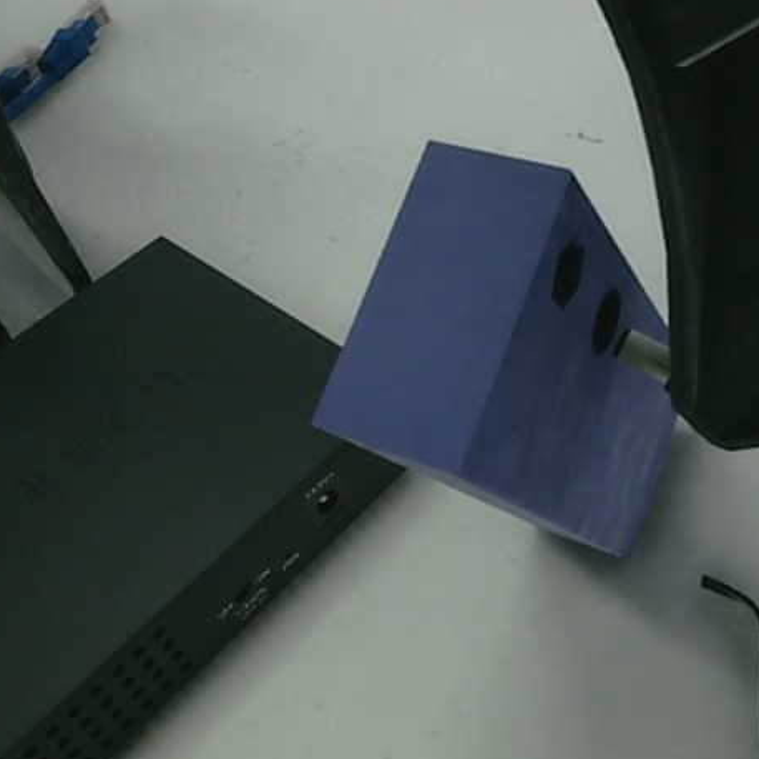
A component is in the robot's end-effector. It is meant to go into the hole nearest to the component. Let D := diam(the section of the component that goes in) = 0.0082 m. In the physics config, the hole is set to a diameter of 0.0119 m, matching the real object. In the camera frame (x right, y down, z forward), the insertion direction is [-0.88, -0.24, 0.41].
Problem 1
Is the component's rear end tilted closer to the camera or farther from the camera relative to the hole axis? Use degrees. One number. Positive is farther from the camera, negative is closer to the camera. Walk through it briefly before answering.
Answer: If it were straight, the component would be seen about 72° from end-on
It's seen about 86° from end-on
Its rear end leans 86 - 72 = 14° farther from the camera, so its leading end points closer to the camera
=> +14

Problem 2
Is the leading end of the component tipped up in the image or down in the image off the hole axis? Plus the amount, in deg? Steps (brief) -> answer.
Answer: Leading end at [619, 341]
10 mm back along its center line: [673, 368]
If it were straight, that would be at [675, 356]
The difference has a component of 12.3 px down in the image
At about 6.08 px/mm, that's 12.3 / 6.08 = 2.0 mm
Its rear end leans asin(2.0 / 10) = 12° that way, so its leading end points up in the image
=> 12 degrees up

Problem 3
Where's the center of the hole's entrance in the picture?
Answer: [606, 321]

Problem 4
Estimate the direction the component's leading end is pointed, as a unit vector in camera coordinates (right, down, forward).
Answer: [-0.88, -0.45, 0.18]

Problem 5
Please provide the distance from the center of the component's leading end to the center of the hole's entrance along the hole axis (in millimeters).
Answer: 3.5

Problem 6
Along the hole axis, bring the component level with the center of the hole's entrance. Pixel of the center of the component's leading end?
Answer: [600, 335]
